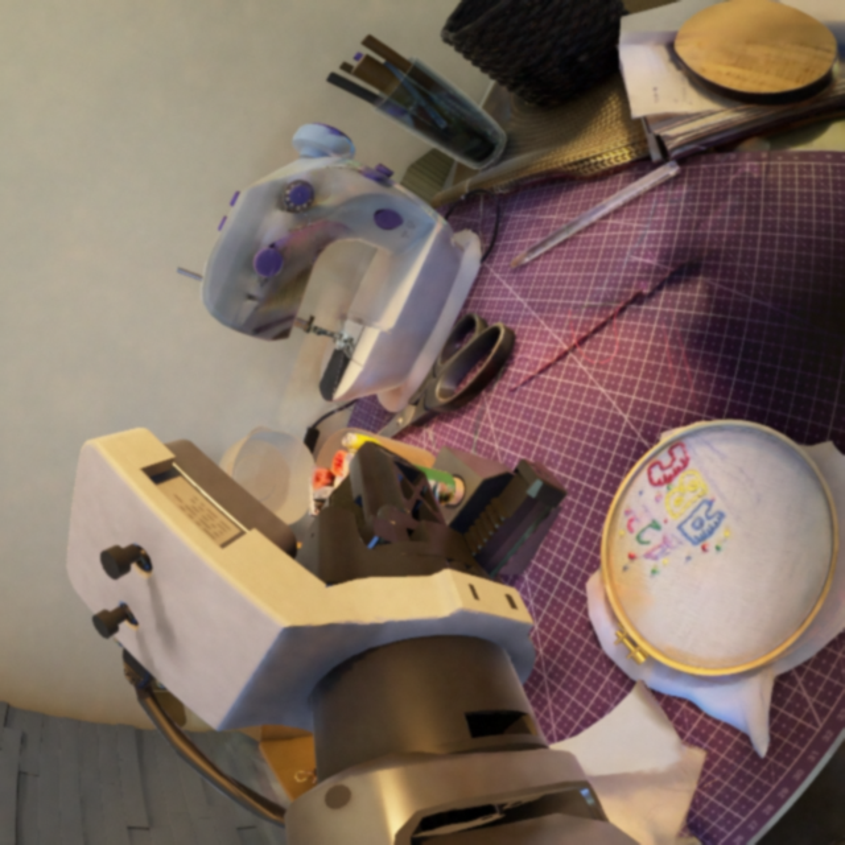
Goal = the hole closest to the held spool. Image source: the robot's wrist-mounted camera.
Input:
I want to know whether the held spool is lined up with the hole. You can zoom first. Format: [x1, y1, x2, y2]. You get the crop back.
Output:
[390, 440, 530, 580]
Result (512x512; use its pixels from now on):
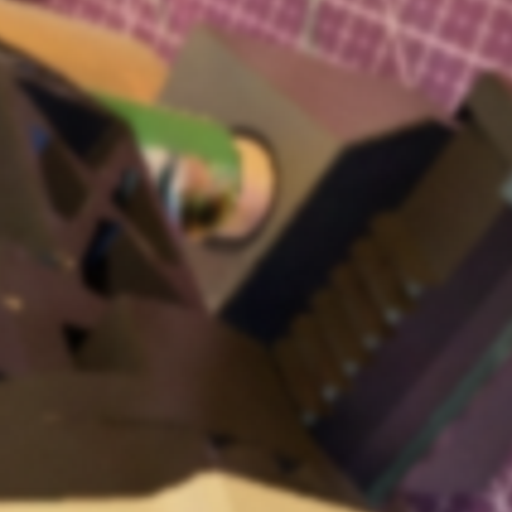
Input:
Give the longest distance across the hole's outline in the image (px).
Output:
132
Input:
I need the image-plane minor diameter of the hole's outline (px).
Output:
88
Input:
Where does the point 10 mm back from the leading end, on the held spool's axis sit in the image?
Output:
x=183, y=177
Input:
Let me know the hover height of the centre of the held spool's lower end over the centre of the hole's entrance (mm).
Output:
0.4
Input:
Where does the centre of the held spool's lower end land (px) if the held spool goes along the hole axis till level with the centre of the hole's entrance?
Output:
x=241, y=189
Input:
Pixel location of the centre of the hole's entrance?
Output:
x=232, y=190
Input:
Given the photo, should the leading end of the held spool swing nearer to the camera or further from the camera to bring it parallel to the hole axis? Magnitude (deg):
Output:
0°
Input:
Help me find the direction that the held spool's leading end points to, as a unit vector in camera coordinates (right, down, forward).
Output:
[0.78, 0.25, 0.57]
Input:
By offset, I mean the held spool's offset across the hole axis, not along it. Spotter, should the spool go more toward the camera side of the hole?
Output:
No
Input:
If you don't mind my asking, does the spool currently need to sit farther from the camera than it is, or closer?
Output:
farther
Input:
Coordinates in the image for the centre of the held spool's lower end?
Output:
x=239, y=188
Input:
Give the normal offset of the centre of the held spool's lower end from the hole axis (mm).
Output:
1.8
